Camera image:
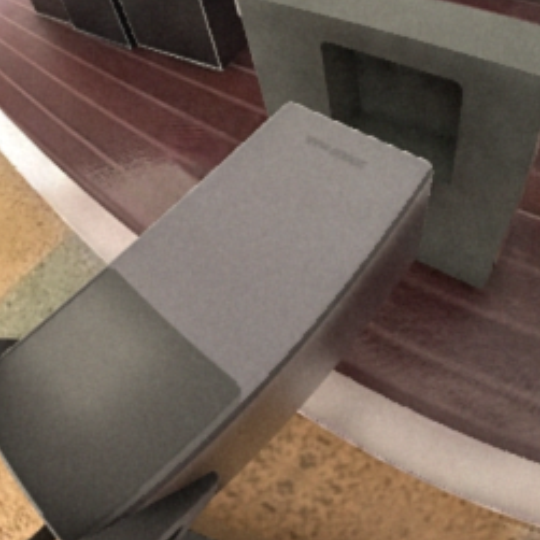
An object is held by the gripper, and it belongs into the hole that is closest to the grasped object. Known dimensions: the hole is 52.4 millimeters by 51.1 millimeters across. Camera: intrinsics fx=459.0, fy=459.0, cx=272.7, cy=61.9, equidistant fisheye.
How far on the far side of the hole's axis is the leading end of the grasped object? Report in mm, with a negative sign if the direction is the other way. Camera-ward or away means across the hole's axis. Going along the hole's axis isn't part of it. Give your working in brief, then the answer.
Leading end at [359, 179], hole at [388, 117]
Gap along the axis ≈ 25.2 mm
Pushed straight in, it lands at [397, 129]
Its miss has a component of 4.5 px farther from the camera
Scale that way ≈ 1.73 px/mm
Offset = 4.5 / 1.73 = 2.6 mm
Answer: 2.6
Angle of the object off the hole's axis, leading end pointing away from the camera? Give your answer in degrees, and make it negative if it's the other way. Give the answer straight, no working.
1
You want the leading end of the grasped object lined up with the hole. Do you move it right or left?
Left
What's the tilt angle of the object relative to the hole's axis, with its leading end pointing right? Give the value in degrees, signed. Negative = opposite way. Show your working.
Leading end at [359, 179]
50 mm back along its center line: [257, 295]
If it were straight, that would be at [260, 298]
The difference has a component of 3.5 px left
At about 3.54 px/mm, that's 3.5 / 3.54 = 1.0 mm
Its tail end leans asin(1.0 / 50) = 1° that way, so its leading end points right
Answer: 1
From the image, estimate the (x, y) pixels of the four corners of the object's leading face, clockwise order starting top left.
[289, 97], [436, 160], [420, 250], [306, 190]
